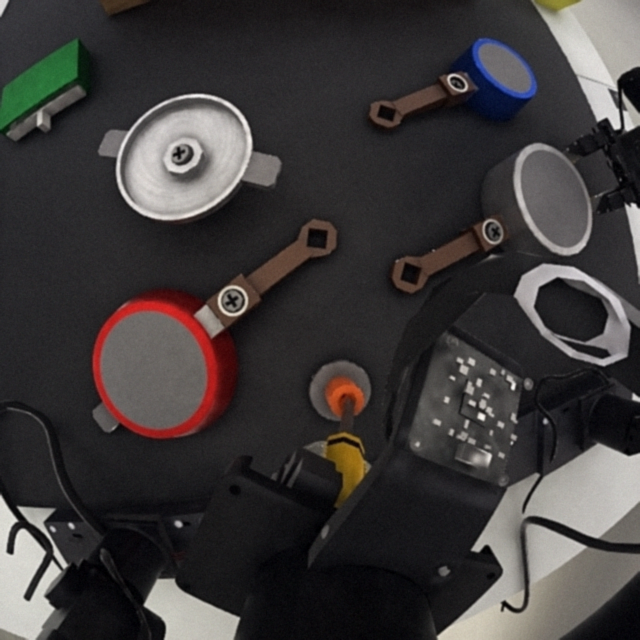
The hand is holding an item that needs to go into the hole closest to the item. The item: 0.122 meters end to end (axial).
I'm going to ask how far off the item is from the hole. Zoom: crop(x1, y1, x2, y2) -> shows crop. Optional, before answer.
crop(300, 350, 400, 450)
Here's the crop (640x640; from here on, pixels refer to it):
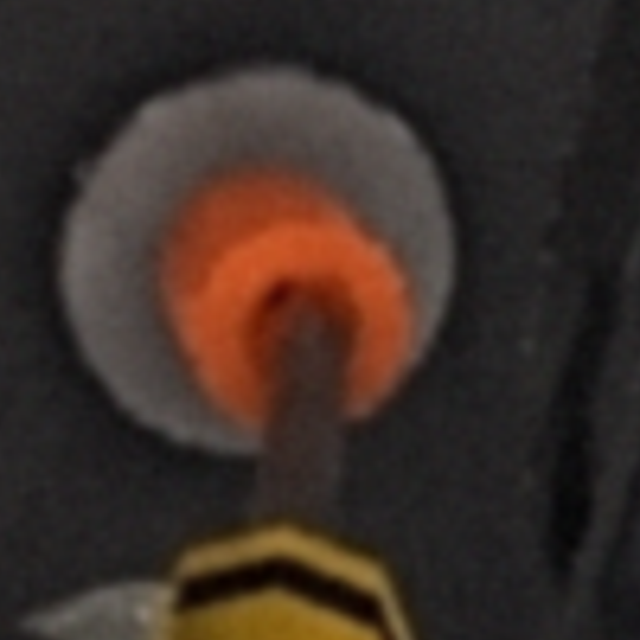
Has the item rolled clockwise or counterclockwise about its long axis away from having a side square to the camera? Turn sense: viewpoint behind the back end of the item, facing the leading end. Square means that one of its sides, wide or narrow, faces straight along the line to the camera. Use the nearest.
clockwise
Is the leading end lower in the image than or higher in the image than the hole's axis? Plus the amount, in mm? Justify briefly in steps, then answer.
Leading end at x=316, y=331, hole at x=301, y=329
Gap along the axis ≈ 1.9 mm
Pushed straight in, it lands at x=313, y=327
Its miss has a component of 1.5 px up in the image
Scale that way ≈ 7.65 px/mm
Offset = 1.5 / 7.65 = 0.2 mm
So: higher, 0.2 mm
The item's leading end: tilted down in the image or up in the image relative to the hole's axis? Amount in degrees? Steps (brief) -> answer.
Leading end at x=316, y=331
50 mm back along its center line: x=288, y=551
If it were straight, that would be at x=407, y=464
The difference has a component of 88.1 px down in the image
At about 9.02 px/mm, that's 88.1 / 9.02 = 9.8 mm
Its back end leans asin(9.8 / 50) = 11° that way, so its leading end points up in the image
So: up, 11°
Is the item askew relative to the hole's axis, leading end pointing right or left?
right
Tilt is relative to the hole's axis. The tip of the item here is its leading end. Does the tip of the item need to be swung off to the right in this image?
No.
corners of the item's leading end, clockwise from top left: x=302, y=294, x=357, y=319, x=329, y=367, x=275, y=342
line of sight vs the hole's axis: 19°
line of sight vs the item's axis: 28°
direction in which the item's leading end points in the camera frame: [0.14, -0.23, 0.96]
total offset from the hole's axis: 1.5 mm
